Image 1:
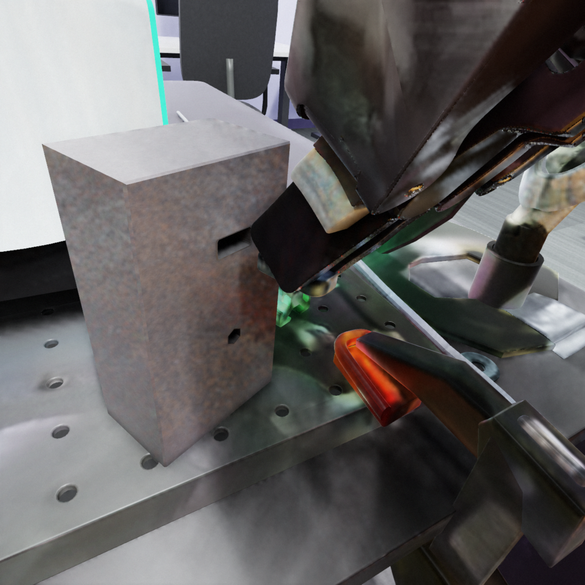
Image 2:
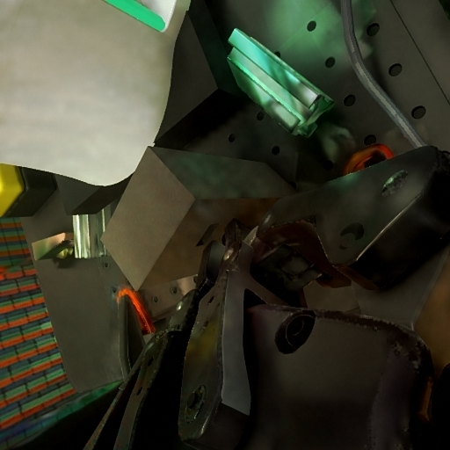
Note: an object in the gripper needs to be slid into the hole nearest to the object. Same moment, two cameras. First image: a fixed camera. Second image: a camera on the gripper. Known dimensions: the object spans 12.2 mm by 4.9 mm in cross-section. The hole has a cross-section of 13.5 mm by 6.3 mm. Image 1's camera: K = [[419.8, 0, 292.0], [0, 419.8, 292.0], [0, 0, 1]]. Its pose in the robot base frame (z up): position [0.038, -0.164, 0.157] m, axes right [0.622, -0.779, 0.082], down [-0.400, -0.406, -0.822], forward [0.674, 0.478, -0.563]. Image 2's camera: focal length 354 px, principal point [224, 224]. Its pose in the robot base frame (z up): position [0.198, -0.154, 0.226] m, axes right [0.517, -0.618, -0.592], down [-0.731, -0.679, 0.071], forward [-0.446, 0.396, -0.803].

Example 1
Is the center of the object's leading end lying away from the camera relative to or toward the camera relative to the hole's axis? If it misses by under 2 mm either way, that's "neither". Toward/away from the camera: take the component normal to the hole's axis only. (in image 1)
Away
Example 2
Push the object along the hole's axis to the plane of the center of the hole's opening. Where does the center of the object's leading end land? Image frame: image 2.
[221, 222]
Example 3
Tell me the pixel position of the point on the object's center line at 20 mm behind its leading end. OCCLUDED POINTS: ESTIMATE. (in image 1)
[318, 280]
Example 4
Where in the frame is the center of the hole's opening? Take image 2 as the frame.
[206, 235]
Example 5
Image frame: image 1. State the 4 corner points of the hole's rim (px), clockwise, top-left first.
[217, 240], [251, 226], [250, 244], [217, 260]
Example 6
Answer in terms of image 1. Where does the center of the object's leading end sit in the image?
[265, 254]
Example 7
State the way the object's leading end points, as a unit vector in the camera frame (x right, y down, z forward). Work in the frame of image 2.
[-0.61, -0.69, 0.40]
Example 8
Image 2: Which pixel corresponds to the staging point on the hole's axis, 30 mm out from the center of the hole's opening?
[248, 282]
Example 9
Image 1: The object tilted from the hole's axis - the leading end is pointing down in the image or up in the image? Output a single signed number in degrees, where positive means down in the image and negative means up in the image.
0
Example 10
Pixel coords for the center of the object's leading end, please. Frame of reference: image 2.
[228, 230]
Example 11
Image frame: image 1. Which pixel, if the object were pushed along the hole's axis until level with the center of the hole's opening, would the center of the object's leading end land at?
[252, 248]
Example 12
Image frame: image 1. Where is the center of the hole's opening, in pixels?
[234, 242]
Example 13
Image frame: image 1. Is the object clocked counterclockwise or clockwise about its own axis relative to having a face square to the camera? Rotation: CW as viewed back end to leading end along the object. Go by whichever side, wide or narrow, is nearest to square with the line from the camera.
Counterclockwise
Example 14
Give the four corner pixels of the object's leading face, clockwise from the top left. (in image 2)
[231, 222], [237, 222], [225, 238], [219, 239]
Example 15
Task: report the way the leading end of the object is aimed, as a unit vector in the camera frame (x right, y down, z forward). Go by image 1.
[-0.77, -0.40, 0.49]
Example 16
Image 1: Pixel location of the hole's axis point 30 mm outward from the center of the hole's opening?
[317, 283]
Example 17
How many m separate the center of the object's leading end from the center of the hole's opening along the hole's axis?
0.0055 m
